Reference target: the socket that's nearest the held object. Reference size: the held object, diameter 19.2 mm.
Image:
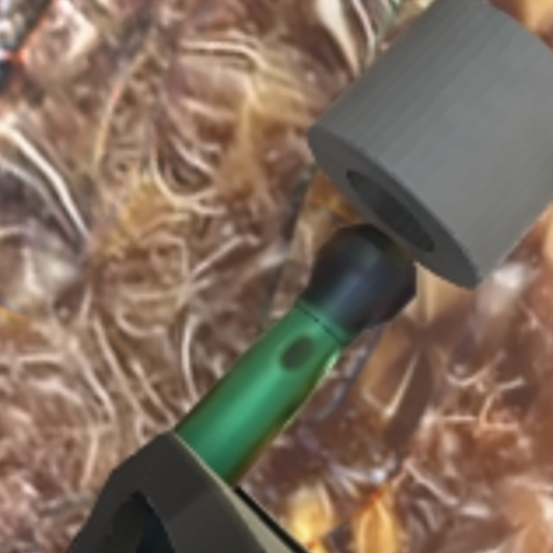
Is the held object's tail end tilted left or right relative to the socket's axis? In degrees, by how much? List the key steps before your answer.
Leading end at (389, 246)
30 mm back along its center line: (280, 370)
If it were straight, that would be at (277, 367)
The difference has a component of 4.8 px right
At about 5.62 px/mm, that's 4.8 / 5.62 = 0.9 mm
Its tail end leans asin(0.9 / 30) = 2° that way, so its leading end points left
Answer: Right, 2°

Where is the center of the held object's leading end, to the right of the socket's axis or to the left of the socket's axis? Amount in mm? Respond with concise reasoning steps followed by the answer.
Leading end at (389, 246), socket at (390, 211)
Gap along the axis ≈ 5.6 mm
Pushed straight in, it lands at (409, 224)
Its miss has a component of 22.9 px right
Scale that way ≈ 5.4 px/mm
Offset = 22.9 / 5.4 = 4.2 mm
Answer: Right, 4.2 mm

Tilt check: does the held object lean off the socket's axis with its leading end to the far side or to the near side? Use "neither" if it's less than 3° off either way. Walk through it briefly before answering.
If it were straight, the held object would be seen about 79° from end-on
It's seen about 78° from end-on
Its tail end leans 79 - 78 = 1° to the near side, so its leading end points to the far side
Answer: neither

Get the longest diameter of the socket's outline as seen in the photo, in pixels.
119 px

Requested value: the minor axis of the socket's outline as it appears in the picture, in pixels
26 px

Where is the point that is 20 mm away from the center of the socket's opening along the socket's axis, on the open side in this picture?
(317, 289)

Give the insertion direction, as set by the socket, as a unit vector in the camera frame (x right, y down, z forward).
[0.67, -0.70, 0.26]

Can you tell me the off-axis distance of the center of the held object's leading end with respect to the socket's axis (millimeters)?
5.3 mm
